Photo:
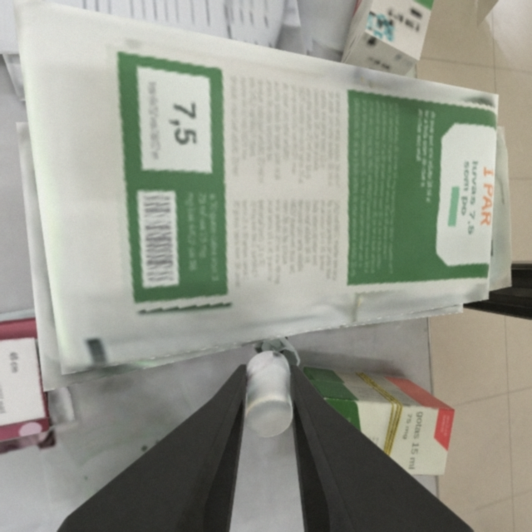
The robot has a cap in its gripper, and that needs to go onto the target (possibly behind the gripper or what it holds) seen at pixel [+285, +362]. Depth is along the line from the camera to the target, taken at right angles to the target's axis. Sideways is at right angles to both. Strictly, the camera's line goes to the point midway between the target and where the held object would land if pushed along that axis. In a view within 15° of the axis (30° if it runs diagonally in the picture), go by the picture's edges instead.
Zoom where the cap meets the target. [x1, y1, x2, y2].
[230, 340, 350, 460]
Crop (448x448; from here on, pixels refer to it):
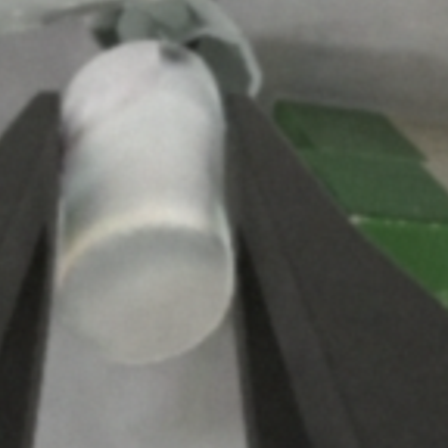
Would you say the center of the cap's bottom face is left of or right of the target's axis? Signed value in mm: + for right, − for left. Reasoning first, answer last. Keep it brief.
Leading end at (139, 106), target at (205, 84)
Gap along the axis ≈ 3.9 mm
Pushed straight on, it lands at (134, 93)
Its miss has a component of 67.1 px left
Scale that way ≈ 7.06 px/mm
Offset = 67.1 / 7.06 = 9.5 mm
Answer: -9.5
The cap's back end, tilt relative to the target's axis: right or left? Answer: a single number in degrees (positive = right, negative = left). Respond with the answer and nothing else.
-14
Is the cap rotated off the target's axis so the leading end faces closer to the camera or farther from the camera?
Closer
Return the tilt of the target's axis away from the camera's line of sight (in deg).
29°
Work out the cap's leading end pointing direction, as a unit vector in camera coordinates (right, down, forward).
[-0.01, -0.19, 0.98]
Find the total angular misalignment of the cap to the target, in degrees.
15°
